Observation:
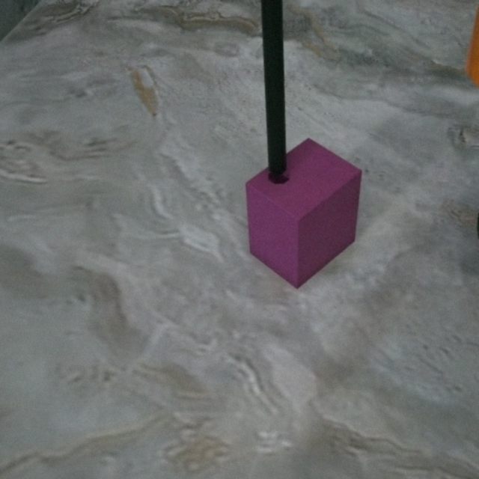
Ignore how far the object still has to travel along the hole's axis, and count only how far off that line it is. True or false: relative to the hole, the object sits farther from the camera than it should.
True
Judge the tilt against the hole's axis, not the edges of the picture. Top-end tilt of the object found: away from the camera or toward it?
The top end is tilted 8° away from the camera.
